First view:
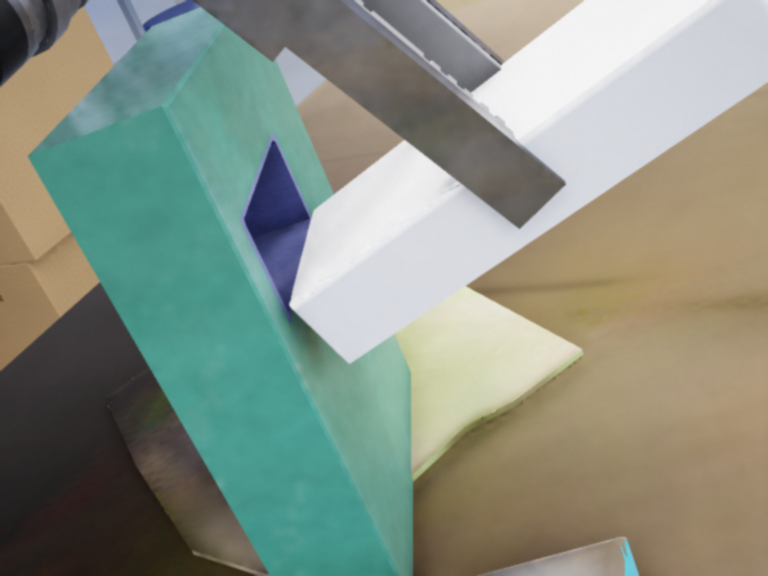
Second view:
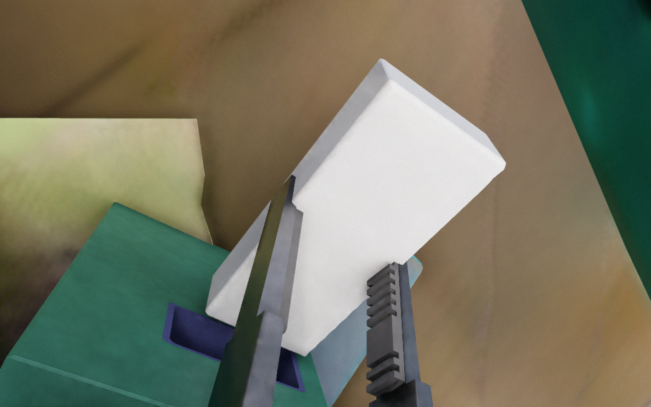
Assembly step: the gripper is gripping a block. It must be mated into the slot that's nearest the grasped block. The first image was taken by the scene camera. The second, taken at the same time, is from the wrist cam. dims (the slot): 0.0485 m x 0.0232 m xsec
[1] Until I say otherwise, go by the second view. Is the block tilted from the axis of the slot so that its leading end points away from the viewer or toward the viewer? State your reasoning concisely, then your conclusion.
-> If it were straight, the block would be seen about 66° from end-on
It's seen about 49° from end-on
Its rear end leans 66 - 49 = 17° toward the viewer, so its leading end points away from the viewer
=> Away
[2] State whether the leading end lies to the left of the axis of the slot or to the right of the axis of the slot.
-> Right
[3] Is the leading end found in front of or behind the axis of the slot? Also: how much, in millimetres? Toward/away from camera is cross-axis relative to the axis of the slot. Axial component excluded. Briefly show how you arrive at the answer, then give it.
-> The second view: leading end at (257,318), slot at (236,346)
The first view: leading end at (327,282), slot at (280,219)
Let g be the gap along the axis, d the offset away from the second view's camera, and s the offset to the right in the second view
s ≈ 1.6 mm
In the second view it looks 12.9 mm out along the axis: 0.88 g + 0.47 d = 12.9
In the first view it looks 16.9 mm across the axis (down is positive): 1.0 d + 0.03 s = 16.9
Solving: g = 5.7 mm, d = 16.9 mm
=> Behind, 16.9 mm
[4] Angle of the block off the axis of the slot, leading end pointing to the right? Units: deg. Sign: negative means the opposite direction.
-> -9
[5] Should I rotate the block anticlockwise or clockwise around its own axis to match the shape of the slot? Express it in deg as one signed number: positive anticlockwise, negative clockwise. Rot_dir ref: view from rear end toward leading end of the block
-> -1
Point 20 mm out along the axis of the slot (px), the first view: (362,191)
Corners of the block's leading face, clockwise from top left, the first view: (309,210), (360,263), (347,365), (286,306)
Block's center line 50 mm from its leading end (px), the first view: (504,152)
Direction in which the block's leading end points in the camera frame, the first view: [-0.76, 0.54, 0.36]
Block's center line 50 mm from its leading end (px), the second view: (333,234)
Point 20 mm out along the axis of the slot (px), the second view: (263,300)
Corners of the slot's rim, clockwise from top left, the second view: (174,305), (290,351), (299,389), (169,341)
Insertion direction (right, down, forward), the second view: [-0.50, 0.85, 0.15]
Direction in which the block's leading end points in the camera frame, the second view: [-0.58, 0.68, 0.44]
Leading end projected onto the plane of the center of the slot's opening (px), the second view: (250,330)
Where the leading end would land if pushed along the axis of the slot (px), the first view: (304,290)
